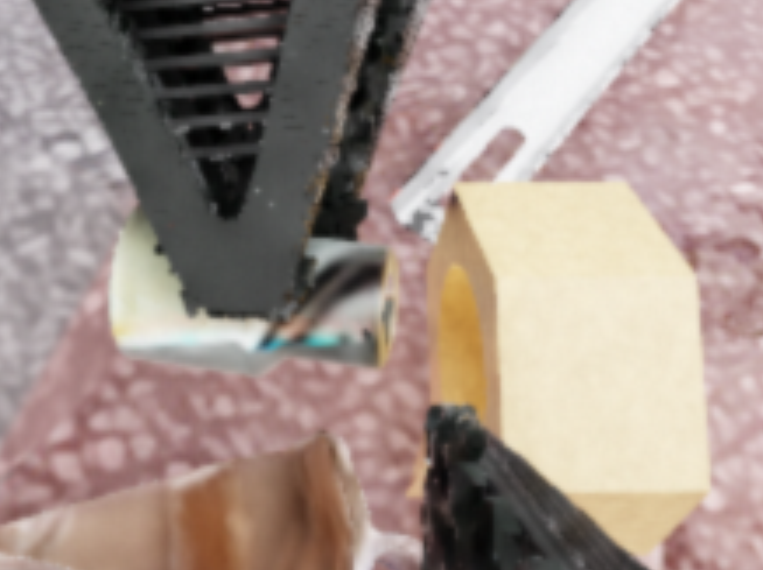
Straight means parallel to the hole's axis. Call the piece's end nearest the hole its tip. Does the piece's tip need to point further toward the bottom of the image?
No
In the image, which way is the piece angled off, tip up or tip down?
Tip down
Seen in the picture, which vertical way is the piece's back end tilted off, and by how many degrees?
Up, 7.5°
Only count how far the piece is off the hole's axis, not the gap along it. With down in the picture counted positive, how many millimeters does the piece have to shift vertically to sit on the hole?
8.9 mm
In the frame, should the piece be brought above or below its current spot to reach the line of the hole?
Below
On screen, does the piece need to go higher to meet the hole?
No
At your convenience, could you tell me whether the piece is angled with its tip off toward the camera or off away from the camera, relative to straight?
Toward
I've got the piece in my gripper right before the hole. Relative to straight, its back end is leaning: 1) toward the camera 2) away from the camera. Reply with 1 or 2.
2
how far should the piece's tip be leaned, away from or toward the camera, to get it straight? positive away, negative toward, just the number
+18.6°
